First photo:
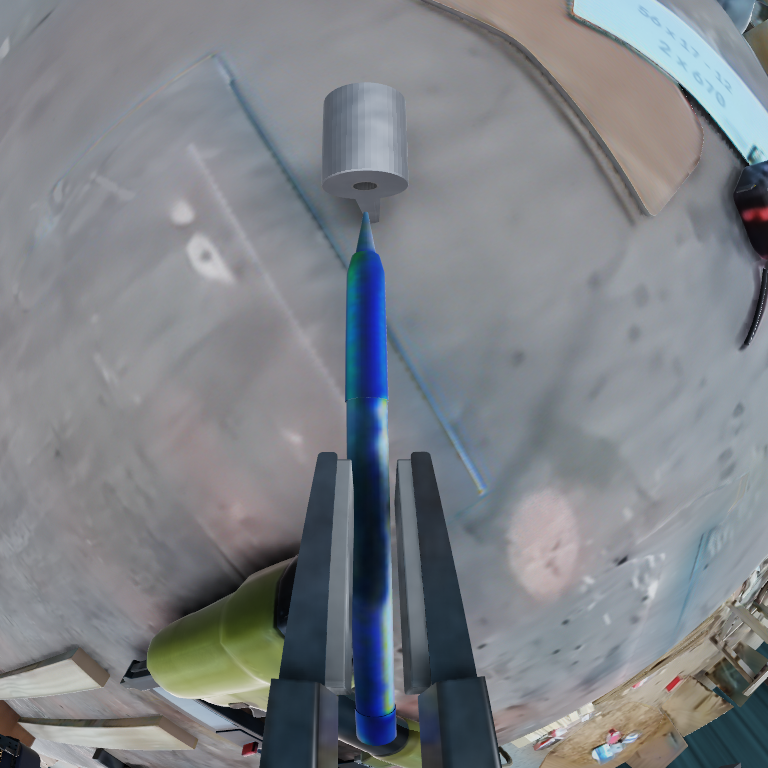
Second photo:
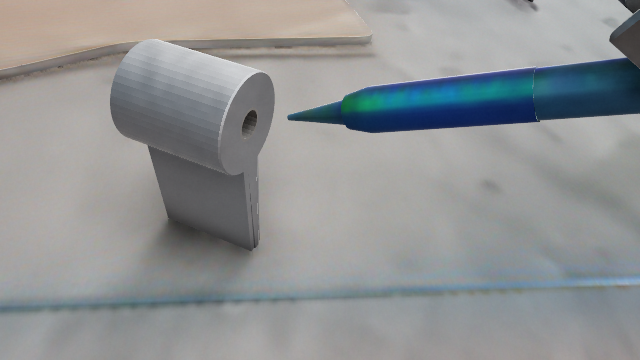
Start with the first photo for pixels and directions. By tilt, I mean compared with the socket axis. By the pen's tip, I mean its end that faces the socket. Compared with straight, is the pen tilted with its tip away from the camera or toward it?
It's tilted with its tip away from the camera.
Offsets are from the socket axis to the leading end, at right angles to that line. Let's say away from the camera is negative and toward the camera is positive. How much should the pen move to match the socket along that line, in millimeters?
-6.5 mm
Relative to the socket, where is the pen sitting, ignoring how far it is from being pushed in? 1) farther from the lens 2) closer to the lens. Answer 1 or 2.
2
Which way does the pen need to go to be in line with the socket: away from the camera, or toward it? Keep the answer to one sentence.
It needs to go away from the camera.
